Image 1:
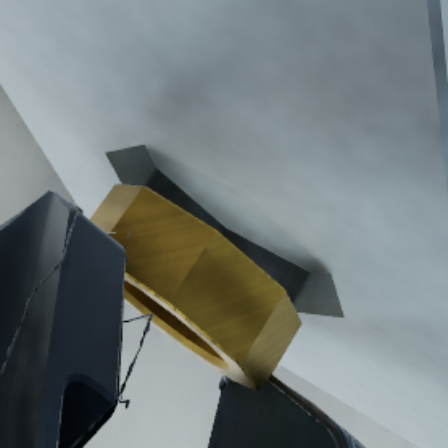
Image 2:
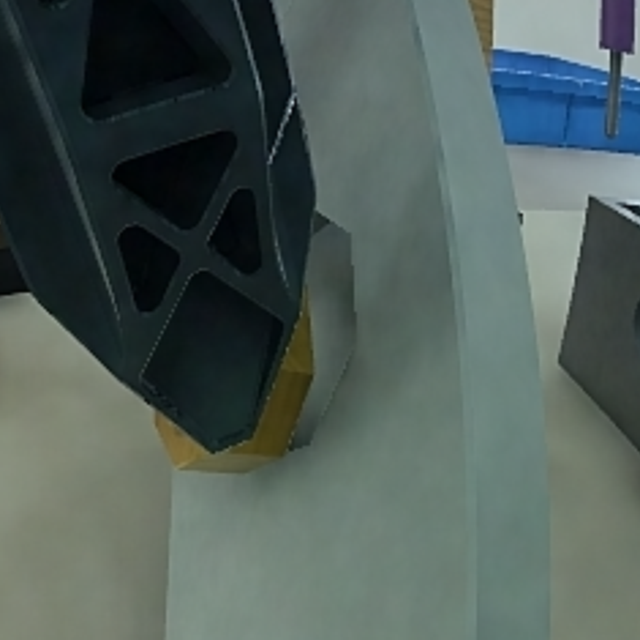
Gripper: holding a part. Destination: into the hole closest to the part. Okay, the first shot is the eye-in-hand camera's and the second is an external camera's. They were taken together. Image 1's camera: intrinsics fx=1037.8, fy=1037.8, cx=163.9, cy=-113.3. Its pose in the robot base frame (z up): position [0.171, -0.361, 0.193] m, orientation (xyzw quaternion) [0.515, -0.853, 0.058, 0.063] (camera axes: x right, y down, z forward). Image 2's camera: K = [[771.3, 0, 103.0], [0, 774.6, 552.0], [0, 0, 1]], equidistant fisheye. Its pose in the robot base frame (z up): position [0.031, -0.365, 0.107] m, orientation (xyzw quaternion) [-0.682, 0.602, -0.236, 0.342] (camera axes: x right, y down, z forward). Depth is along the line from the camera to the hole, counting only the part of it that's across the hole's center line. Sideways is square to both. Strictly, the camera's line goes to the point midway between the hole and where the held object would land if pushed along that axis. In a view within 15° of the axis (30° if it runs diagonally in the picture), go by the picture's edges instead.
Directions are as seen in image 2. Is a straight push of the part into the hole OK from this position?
Not yet. Swing the part's back end 5 degrees toward the top of the picture, pivoting on its leading end. Shift the part 4.6 mm toward the top of the picture. Then slide it straight in.
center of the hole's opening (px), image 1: (220,232)
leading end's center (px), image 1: (207,250)
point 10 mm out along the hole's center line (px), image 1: (177,302)
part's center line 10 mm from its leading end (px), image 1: (162,318)
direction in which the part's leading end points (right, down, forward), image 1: [0.58, -0.71, 0.41]
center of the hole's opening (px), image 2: (278,333)
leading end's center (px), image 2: (259,364)
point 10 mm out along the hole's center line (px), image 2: (209,316)
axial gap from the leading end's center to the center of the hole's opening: 1.6 mm
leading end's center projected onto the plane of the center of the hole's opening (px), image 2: (270,366)
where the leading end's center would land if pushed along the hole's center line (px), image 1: (213,239)
